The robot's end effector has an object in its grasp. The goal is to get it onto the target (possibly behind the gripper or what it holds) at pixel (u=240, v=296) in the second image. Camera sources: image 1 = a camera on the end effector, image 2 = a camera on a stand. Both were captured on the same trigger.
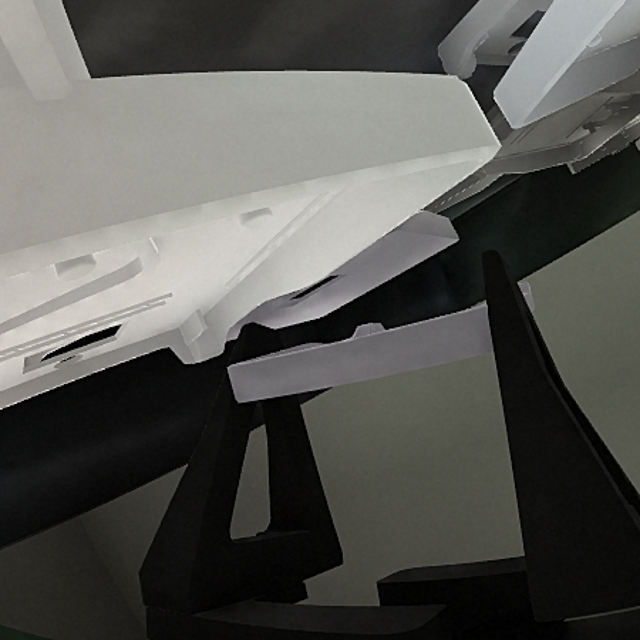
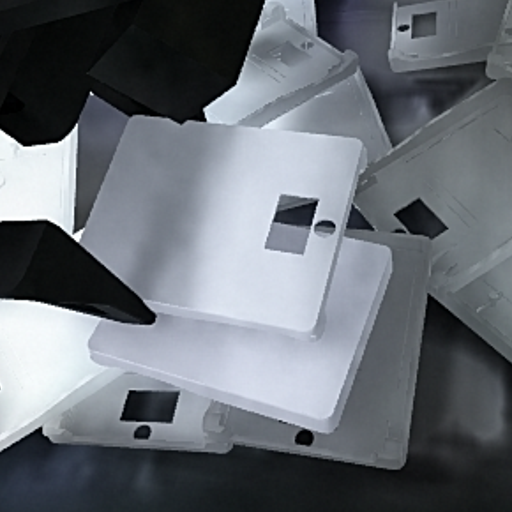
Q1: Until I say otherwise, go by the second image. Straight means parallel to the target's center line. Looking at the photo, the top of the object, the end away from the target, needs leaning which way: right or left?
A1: right
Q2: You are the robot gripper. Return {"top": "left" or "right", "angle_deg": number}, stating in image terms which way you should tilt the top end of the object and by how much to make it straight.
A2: {"top": "right", "angle_deg": 8}
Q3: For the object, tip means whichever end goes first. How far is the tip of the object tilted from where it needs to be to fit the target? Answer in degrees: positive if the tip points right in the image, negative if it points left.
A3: +8°
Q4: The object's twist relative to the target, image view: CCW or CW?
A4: CCW
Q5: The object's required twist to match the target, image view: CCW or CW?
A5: CW
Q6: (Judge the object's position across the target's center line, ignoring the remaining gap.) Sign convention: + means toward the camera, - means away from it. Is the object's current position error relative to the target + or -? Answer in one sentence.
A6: The error is -.
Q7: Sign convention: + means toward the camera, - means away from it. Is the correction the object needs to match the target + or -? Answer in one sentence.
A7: The correction is +.
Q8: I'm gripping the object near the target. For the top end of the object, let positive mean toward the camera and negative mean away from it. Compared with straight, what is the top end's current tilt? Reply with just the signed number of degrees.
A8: 10
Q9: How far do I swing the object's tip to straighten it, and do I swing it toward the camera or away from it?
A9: 10°, toward the camera
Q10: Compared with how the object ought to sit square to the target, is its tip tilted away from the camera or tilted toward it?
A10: Away from the camera
